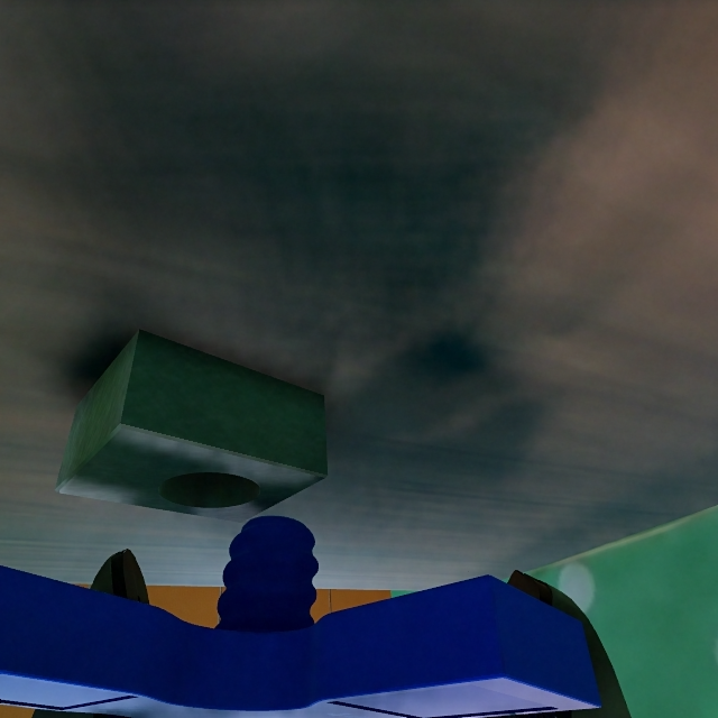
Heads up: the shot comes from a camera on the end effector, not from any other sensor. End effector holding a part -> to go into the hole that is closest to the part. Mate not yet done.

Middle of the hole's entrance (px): [210, 491]
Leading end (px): [277, 528]
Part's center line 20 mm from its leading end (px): [267, 615]
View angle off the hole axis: 70 deg
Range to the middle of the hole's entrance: 12.9 cm
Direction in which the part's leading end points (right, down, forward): [0.02, -0.76, 0.65]
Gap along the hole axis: 5 mm
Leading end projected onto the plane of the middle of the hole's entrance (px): [278, 507]
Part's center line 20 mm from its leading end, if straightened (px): [276, 617]
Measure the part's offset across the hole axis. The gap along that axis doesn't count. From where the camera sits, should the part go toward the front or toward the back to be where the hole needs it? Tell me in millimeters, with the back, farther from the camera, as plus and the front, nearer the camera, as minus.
-12 mm
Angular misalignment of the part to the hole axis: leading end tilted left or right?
Right
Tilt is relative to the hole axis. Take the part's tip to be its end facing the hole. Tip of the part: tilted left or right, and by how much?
Right by 6°
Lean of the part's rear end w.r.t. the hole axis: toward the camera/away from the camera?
Toward
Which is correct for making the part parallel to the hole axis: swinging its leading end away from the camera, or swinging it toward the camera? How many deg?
5 deg toward
